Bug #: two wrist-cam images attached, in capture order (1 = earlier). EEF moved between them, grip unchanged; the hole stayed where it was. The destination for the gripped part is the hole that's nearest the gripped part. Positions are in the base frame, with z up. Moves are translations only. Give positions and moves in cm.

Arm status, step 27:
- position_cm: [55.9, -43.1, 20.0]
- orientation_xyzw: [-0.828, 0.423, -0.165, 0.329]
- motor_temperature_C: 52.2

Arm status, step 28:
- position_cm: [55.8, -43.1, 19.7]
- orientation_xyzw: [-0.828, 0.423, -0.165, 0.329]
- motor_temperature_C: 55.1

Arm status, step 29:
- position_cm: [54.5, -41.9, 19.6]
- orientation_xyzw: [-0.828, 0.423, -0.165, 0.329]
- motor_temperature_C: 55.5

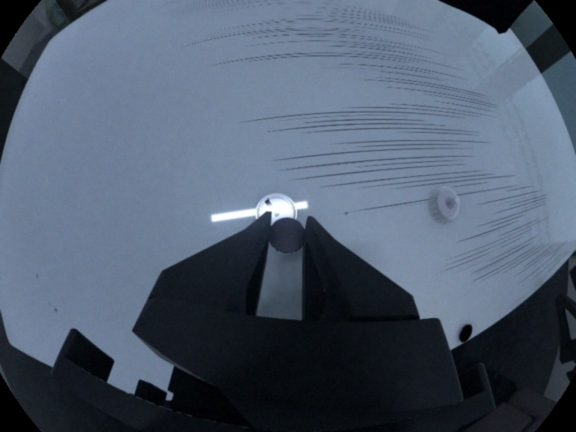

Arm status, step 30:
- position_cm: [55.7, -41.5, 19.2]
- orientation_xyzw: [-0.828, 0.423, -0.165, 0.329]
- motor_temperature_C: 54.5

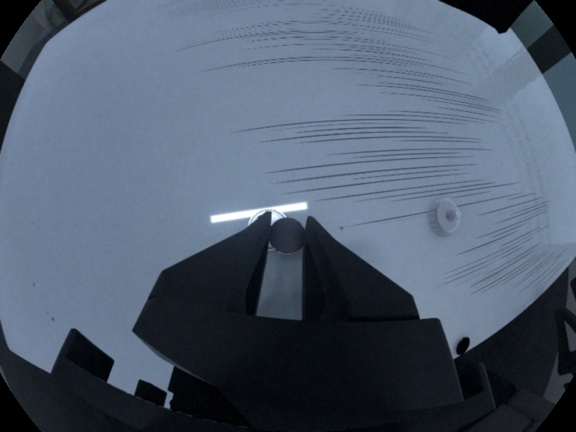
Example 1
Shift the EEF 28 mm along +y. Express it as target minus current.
[0.0, 2.8, 0.0]
